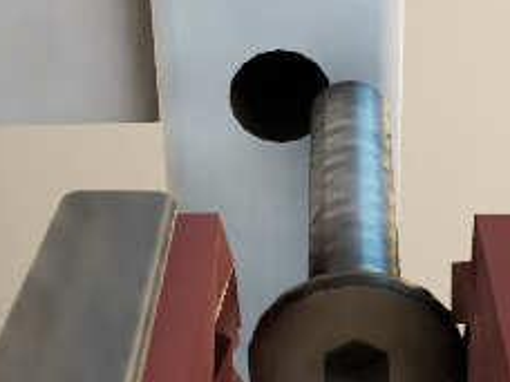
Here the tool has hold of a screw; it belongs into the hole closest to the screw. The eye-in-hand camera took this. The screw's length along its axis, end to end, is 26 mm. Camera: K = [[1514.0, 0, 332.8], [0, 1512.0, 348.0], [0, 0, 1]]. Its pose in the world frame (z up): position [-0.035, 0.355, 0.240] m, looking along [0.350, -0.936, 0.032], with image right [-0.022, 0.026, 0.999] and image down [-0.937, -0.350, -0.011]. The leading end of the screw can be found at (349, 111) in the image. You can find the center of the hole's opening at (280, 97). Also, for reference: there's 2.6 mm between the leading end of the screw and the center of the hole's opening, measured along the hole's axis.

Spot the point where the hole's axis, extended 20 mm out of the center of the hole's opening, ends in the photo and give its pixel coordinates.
(281, 275)
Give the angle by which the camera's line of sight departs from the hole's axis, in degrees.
27°
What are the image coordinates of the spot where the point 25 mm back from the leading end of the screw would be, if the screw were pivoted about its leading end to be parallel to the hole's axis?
(370, 357)
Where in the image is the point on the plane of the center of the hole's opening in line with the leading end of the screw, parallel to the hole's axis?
(348, 91)
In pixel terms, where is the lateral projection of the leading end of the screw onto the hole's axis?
(280, 116)
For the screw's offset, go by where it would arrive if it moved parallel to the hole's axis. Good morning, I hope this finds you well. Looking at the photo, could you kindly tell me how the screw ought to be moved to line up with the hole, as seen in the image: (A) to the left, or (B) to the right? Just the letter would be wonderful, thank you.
A
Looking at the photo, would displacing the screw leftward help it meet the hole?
Yes
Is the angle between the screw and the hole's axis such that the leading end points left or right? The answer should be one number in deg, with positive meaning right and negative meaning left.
2
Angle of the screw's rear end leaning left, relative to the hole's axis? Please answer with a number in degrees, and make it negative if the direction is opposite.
2
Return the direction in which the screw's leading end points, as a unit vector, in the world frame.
[0.84, -0.54, 0.03]
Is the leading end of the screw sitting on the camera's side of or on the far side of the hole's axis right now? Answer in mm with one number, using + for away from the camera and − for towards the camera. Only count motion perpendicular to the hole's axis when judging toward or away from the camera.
-0.2
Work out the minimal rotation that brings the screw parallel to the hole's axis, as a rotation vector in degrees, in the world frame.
[1, 1, 0]
